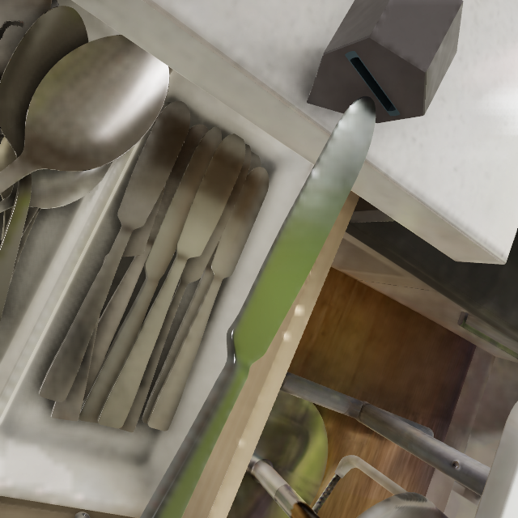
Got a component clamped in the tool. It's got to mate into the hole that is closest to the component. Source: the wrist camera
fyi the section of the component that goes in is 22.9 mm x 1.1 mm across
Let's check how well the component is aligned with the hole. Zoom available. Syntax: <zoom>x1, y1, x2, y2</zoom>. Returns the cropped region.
<zoom>190, 20, 480, 310</zoom>
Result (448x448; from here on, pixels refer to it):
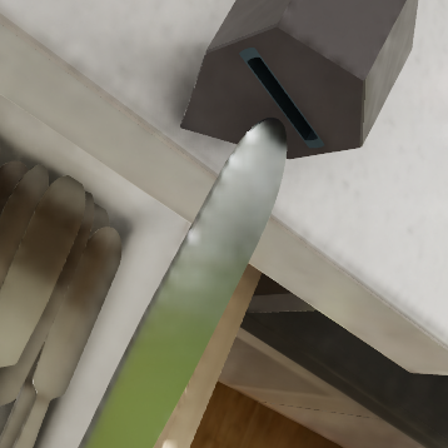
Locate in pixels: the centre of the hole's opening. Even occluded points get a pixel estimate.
(283, 101)
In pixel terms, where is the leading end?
(282, 127)
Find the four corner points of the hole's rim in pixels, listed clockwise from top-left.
(245, 60), (258, 55), (319, 138), (305, 141)
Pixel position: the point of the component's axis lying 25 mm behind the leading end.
(237, 215)
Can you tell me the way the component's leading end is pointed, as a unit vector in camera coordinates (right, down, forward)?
[0.46, -0.85, 0.25]
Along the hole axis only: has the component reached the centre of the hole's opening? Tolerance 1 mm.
No
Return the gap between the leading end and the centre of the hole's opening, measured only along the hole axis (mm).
6
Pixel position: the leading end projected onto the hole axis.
(272, 122)
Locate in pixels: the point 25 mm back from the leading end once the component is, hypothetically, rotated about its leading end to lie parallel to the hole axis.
(233, 217)
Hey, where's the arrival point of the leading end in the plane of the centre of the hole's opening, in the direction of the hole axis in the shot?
(294, 106)
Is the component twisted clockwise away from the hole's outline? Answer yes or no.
Yes
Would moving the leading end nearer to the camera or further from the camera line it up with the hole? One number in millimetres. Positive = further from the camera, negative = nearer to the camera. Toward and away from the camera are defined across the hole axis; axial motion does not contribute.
0
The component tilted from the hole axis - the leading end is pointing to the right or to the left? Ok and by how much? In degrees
1° left
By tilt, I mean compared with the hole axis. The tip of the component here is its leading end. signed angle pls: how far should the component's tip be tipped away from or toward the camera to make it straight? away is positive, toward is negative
-3°
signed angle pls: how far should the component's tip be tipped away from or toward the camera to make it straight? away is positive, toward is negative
-3°
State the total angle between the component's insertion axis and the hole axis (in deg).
3
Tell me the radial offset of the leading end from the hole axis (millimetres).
3
